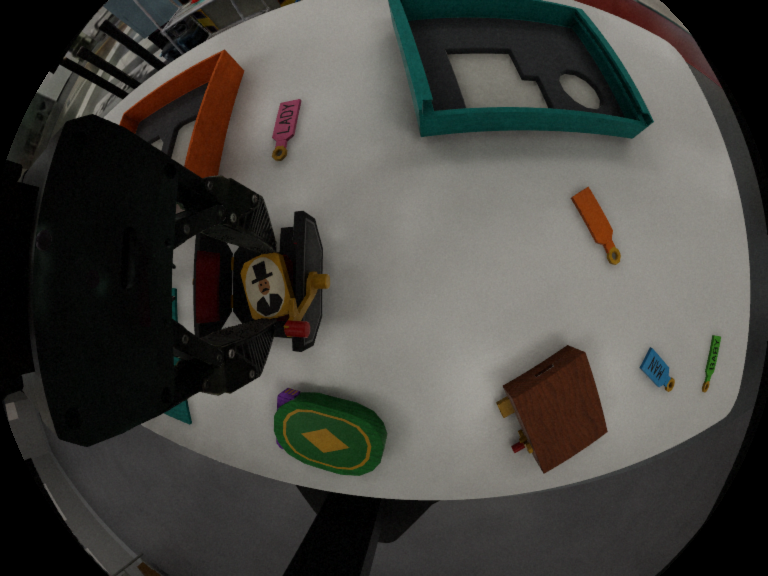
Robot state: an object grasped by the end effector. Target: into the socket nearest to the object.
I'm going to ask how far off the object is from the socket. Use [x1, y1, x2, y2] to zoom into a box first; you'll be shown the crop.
[220, 230, 330, 340]
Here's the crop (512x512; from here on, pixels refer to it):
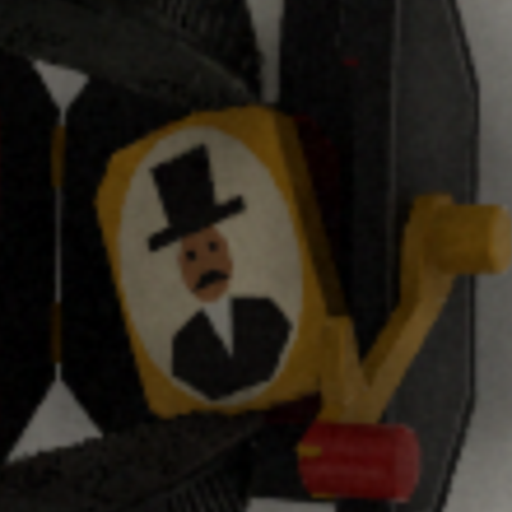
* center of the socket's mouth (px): [230, 268]
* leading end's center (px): [229, 265]
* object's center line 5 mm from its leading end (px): [212, 265]
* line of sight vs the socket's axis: 32°
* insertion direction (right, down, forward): [0.15, 0.00, 0.99]
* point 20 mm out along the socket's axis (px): [161, 267]
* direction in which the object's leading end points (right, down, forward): [0.17, 0.01, 0.99]
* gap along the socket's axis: 4 mm
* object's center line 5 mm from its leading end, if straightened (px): [213, 265]
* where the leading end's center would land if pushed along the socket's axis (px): [241, 265]

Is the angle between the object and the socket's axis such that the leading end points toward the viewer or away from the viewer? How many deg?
1° toward

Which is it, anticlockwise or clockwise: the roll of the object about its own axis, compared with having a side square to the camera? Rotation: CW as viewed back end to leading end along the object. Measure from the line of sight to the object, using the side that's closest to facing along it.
anticlockwise

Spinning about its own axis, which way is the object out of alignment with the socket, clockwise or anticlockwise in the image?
It's out anticlockwise.

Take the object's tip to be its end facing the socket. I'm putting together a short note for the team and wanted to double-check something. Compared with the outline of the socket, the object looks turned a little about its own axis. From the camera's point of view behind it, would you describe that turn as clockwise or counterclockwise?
Counterclockwise

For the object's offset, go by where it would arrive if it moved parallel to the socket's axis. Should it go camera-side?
No.

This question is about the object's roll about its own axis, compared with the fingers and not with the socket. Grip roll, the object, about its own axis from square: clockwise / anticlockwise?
anticlockwise
